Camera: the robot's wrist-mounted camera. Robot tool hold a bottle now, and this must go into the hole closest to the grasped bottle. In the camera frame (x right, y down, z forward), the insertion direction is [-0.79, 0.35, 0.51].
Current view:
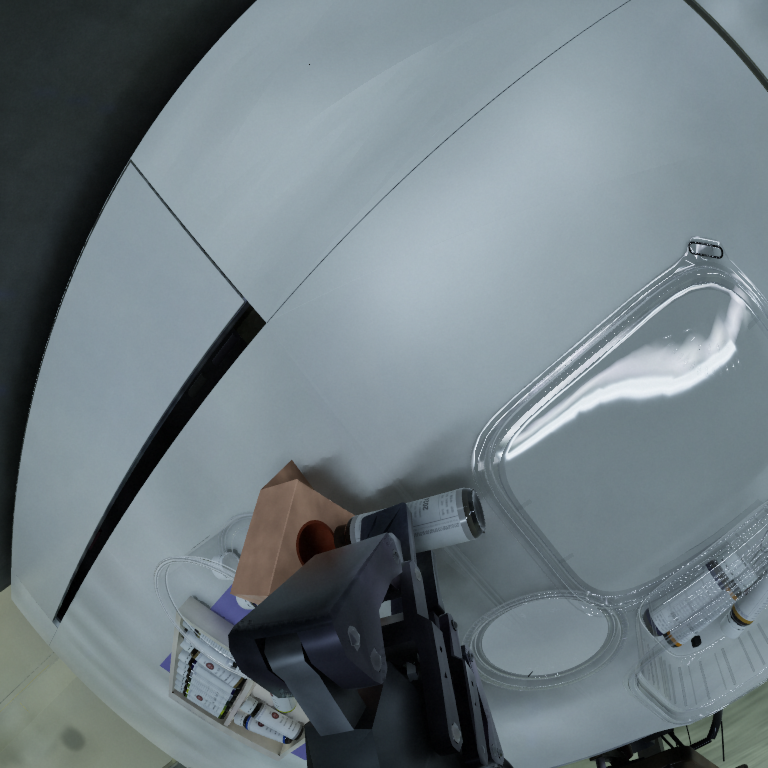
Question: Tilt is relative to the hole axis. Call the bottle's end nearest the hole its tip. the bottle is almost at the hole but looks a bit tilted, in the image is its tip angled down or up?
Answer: its tip is angled down.
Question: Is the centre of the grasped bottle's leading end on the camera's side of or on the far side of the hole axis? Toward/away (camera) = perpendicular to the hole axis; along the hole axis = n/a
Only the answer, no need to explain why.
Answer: Far side
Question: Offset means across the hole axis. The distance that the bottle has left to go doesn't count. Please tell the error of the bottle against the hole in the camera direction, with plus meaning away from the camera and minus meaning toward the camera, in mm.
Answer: +13 mm
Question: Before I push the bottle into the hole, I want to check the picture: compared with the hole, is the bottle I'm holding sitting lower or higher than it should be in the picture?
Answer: higher
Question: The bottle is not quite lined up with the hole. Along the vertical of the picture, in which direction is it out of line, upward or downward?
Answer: Upward
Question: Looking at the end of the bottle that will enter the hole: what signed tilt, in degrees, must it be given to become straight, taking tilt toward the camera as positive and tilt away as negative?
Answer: -13°
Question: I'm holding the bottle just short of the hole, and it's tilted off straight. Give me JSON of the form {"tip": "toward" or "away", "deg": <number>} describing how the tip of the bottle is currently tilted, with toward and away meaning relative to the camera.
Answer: {"tip": "toward", "deg": 13}
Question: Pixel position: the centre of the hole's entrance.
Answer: (318, 547)
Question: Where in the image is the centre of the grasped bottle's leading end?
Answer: (343, 542)
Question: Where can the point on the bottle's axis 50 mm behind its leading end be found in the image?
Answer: (437, 521)
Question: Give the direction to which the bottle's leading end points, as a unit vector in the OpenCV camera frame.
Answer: [-0.89, 0.34, 0.31]
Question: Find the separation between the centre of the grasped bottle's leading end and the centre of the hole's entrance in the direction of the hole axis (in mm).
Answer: 5 mm
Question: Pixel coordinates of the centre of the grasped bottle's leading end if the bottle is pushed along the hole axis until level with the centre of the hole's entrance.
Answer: (336, 543)
